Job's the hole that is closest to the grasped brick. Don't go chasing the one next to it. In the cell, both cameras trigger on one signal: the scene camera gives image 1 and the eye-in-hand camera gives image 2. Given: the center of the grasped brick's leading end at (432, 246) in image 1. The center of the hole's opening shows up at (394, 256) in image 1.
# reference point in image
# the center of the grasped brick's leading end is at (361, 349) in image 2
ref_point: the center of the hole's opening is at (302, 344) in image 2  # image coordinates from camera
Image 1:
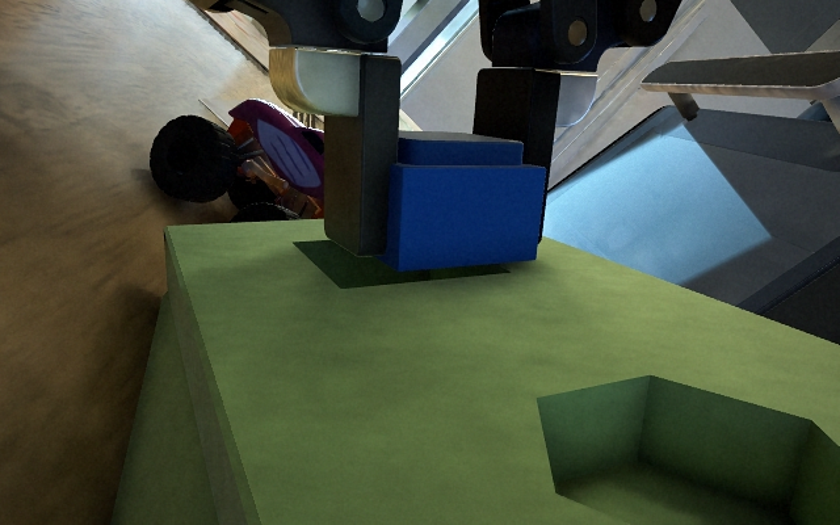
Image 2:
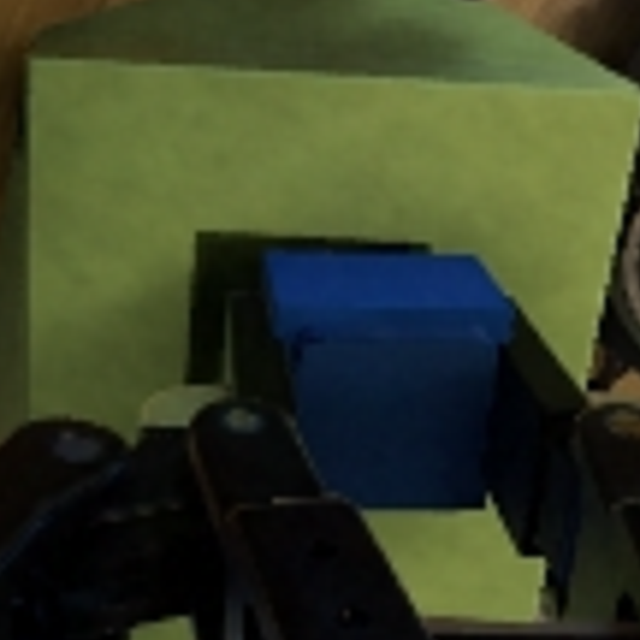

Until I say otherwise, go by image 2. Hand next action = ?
Turn the grasped brick 2° clockwise, as seen from its tail end. Move the grasped brick 8.6 mm to the left and 2.8 mm toward the viewer. Then guide it straight in.
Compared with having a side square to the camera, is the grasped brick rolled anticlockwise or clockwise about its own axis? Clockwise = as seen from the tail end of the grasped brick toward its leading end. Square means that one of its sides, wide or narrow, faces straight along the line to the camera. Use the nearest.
Clockwise
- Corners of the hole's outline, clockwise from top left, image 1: (291, 242), (432, 233), (512, 272), (340, 289)
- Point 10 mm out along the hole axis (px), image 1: (396, 210)
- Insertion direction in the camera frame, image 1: [-0.04, 0.96, 0.27]
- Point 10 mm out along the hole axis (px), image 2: (309, 374)
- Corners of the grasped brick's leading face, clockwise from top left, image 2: (263, 250), (477, 254), (453, 441), (253, 439)
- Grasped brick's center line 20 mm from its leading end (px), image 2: (385, 414)
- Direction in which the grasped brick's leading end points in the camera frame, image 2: [-0.01, -0.37, 0.93]
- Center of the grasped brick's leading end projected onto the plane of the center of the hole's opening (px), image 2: (360, 345)
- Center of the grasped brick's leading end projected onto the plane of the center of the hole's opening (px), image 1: (432, 253)
